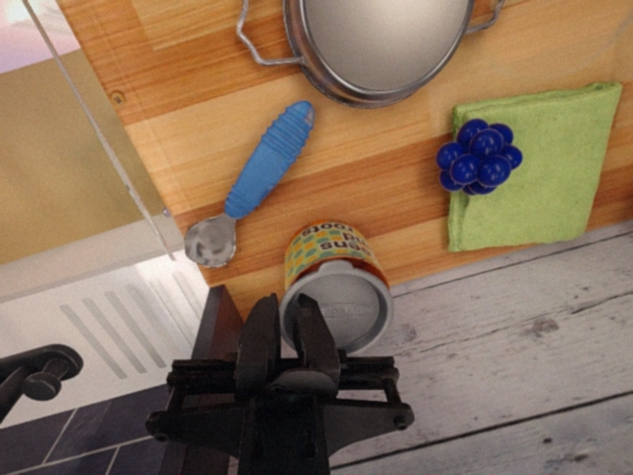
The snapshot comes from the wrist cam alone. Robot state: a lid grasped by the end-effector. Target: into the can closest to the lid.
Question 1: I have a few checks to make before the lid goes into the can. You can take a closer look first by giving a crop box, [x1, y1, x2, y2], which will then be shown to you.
[190, 150, 420, 380]
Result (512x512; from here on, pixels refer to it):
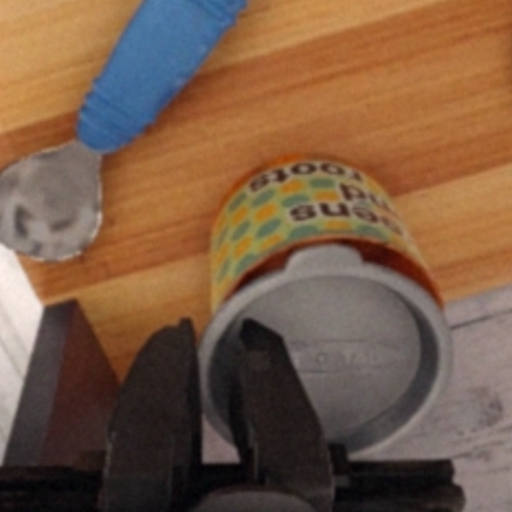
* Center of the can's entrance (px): (330, 336)
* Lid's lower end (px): (321, 357)
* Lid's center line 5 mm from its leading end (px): (324, 370)
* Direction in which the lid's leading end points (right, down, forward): [-0.08, -0.45, 0.89]
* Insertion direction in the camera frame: [-0.09, -0.45, 0.89]
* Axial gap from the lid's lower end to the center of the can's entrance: 9.0 mm
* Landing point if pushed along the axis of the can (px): (316, 335)
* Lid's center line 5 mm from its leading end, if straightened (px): (324, 370)
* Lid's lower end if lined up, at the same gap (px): (335, 358)
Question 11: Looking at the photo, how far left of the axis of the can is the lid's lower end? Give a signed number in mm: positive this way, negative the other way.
3.5
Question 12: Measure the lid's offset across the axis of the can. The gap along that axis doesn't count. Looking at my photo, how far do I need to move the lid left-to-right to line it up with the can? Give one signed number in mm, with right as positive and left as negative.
+3.5 mm
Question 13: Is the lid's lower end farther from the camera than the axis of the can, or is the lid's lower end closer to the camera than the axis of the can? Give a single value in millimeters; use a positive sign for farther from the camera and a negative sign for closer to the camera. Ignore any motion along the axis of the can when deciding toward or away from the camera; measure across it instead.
-1.3
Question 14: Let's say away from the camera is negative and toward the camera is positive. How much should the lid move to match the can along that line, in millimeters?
-1.3 mm
